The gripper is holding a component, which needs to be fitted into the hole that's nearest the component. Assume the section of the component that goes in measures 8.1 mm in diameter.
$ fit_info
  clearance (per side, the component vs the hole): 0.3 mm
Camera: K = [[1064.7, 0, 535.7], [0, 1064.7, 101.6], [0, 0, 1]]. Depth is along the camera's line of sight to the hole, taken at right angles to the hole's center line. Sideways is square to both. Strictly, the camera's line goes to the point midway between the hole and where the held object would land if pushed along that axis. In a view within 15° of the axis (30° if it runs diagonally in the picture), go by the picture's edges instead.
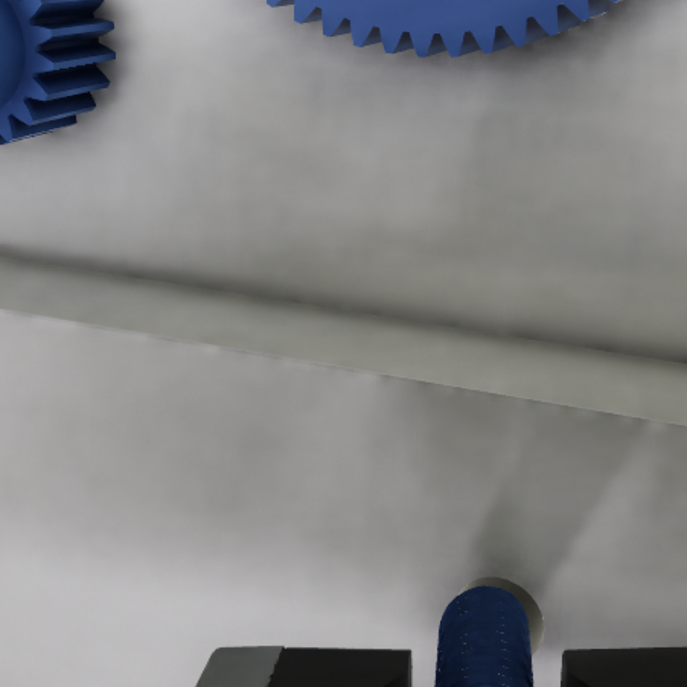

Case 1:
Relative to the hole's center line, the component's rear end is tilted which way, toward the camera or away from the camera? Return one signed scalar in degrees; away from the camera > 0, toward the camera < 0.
-14

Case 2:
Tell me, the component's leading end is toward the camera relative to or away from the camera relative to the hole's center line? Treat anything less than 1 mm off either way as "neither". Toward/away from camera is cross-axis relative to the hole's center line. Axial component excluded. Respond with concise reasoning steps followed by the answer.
Leading end at (484, 626), hole at (498, 621)
Gap along the axis ≈ 4.6 mm
Pushed straight in, it lands at (498, 596)
Its miss has a component of 21.7 px toward the camera
Scale that way ≈ 8.95 px/mm
Offset = 21.7 / 8.95 = 2.4 mm
Final answer: Toward

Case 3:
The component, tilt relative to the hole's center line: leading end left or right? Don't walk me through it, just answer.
Left
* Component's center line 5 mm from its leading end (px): (484, 656)
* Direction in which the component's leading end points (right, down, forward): [-0.05, -0.03, 1.00]
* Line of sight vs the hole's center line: 38°
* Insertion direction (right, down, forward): [0.25, -0.15, 0.96]
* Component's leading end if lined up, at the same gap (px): (483, 652)
